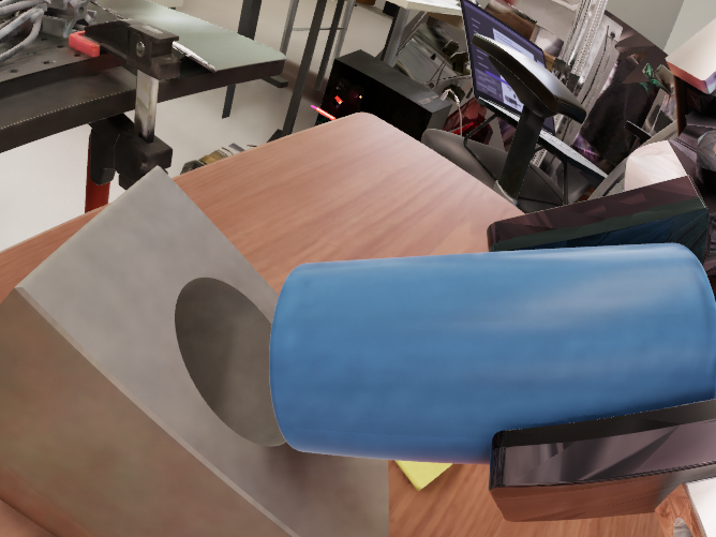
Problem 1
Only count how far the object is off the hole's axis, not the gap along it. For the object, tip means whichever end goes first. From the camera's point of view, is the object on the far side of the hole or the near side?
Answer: The near side

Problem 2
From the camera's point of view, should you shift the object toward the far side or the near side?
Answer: The far side

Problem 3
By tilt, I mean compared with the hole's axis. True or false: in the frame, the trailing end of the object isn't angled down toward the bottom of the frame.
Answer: False

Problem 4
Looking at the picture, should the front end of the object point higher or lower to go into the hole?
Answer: lower

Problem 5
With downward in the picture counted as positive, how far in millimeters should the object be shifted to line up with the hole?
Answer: -5 mm

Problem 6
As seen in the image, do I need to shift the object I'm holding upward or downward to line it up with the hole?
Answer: upward

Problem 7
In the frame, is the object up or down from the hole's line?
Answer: It's down from the line in the frame.
